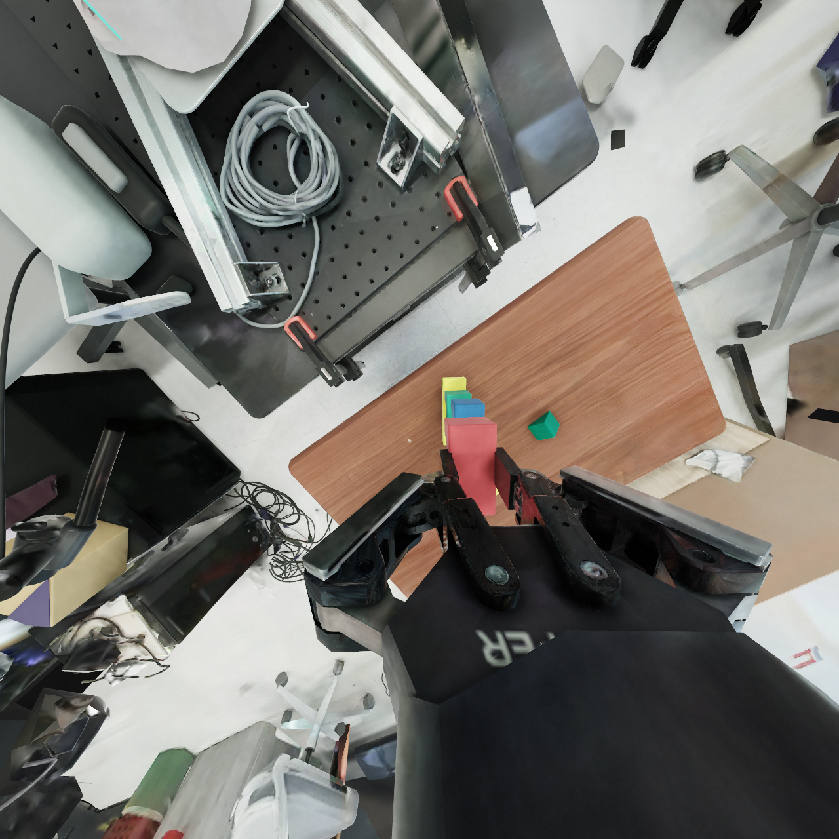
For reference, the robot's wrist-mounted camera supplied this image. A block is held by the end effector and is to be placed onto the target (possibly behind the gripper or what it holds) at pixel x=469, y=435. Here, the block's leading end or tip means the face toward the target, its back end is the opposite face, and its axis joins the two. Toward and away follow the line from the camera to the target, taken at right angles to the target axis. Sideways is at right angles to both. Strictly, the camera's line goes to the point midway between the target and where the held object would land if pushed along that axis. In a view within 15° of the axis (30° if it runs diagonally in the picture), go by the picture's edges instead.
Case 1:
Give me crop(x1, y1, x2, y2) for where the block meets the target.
crop(350, 330, 530, 510)
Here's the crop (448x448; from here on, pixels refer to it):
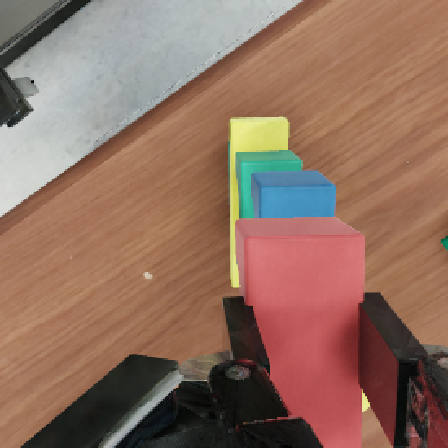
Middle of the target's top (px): (296, 262)
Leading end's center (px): (285, 317)
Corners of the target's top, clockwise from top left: (259, 186), (337, 184), (330, 332), (257, 334)
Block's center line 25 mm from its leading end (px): (301, 347)
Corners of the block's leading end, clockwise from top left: (234, 218), (336, 215), (333, 411), (237, 413)
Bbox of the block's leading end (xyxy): [234, 215, 336, 413]
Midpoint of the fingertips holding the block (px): (297, 328)
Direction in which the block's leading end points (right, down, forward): [0.01, -0.16, 0.99]
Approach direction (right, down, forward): [0.00, -0.28, 0.96]
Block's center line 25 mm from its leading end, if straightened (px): (302, 357)
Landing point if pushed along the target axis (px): (258, 253)
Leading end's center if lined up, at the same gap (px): (333, 328)
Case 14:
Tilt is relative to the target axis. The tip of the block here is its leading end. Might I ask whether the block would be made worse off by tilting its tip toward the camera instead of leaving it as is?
No
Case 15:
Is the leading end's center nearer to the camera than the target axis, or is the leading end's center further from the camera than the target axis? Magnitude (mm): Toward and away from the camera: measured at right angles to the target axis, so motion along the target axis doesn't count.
Nearer, 9.8 mm
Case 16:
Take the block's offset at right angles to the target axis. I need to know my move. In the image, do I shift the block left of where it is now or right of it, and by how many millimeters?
Right of it, 11.3 mm
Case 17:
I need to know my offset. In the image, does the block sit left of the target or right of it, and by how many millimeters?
Left of it, 11.3 mm
